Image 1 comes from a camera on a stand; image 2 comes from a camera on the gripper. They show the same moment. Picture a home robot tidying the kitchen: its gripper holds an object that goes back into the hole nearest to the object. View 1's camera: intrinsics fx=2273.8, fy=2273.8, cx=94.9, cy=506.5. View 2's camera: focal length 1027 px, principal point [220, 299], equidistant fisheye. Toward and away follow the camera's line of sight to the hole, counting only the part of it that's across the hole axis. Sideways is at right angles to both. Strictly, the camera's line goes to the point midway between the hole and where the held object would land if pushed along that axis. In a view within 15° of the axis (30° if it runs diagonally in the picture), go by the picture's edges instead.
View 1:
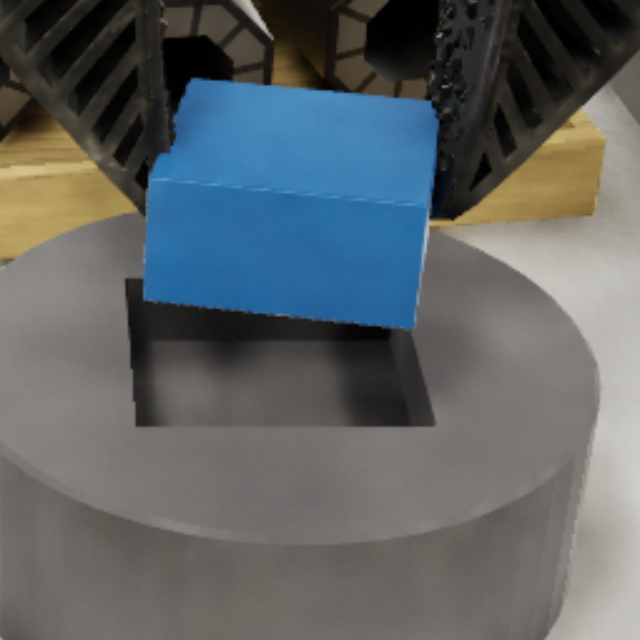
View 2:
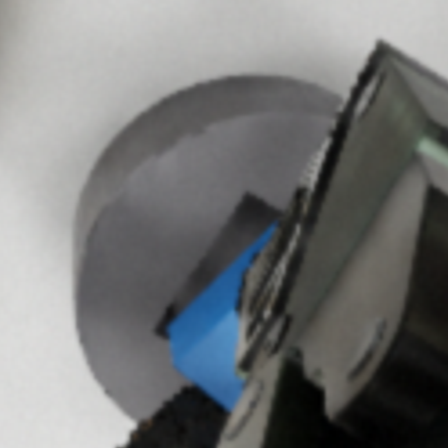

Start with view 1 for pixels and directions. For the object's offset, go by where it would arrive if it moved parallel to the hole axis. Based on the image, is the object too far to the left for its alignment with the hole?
No
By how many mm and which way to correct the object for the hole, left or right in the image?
1.2 mm left
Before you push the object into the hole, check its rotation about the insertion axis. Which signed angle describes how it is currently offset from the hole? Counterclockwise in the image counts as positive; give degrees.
-12°
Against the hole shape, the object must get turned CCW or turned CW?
CCW
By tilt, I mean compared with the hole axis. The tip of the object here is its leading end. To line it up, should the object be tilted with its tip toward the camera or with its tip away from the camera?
Tilt it 3° with its tip away from the camera.
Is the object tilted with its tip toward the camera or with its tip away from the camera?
It's tilted 3° with its tip toward the camera.
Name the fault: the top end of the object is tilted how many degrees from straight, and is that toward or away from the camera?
3 degrees away from the camera
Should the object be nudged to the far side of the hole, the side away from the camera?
No
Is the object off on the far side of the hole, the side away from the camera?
Yes
